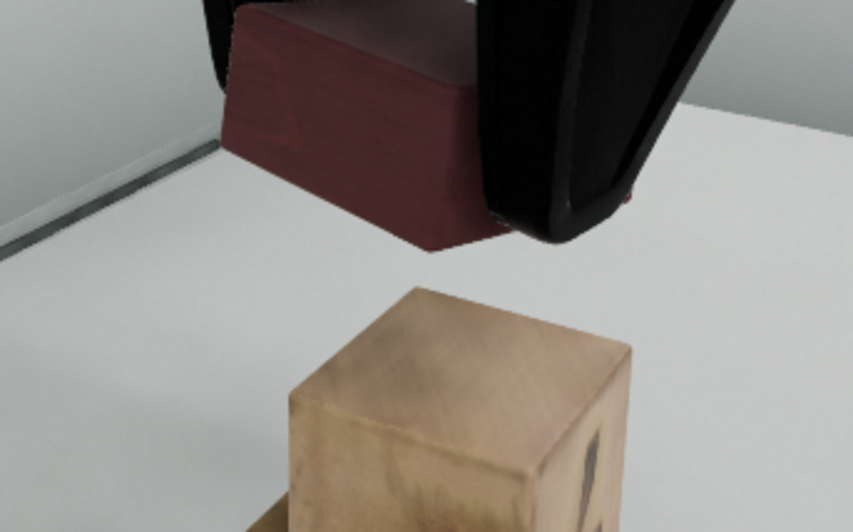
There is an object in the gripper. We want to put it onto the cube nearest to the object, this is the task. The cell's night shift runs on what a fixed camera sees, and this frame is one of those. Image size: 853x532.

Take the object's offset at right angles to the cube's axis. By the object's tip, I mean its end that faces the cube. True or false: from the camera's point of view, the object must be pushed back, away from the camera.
True

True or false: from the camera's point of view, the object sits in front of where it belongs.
True

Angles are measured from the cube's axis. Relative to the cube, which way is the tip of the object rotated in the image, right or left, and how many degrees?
Left, 7 degrees

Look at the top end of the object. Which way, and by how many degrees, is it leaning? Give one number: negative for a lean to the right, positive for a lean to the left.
-7°

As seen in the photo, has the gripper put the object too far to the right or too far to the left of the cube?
It has put it too far to the left.

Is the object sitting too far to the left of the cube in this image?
Yes

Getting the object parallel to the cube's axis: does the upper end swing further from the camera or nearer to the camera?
Nearer

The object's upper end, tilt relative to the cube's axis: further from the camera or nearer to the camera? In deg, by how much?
Further, 4 degrees

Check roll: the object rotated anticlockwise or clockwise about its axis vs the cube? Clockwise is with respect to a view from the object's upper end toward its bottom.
Clockwise

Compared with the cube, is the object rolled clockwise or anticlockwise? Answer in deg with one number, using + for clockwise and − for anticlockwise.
16

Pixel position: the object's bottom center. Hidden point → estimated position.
(425, 177)

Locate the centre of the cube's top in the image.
(466, 364)

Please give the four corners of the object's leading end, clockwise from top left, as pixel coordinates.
(214, 148), (422, 117), (633, 205), (429, 258)

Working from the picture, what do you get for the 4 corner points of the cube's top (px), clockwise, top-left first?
(283, 391), (414, 282), (637, 340), (534, 470)

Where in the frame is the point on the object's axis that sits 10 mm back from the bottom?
(441, 79)

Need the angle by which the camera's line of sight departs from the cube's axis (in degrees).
60 degrees

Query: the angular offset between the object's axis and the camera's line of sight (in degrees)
71 degrees

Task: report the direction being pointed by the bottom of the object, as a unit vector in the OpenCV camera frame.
[-0.15, 0.96, 0.22]

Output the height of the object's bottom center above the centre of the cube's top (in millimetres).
27.7 mm

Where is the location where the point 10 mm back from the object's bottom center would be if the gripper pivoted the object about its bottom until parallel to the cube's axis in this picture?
(427, 80)

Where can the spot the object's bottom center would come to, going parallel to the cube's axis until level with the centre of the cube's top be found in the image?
(421, 426)
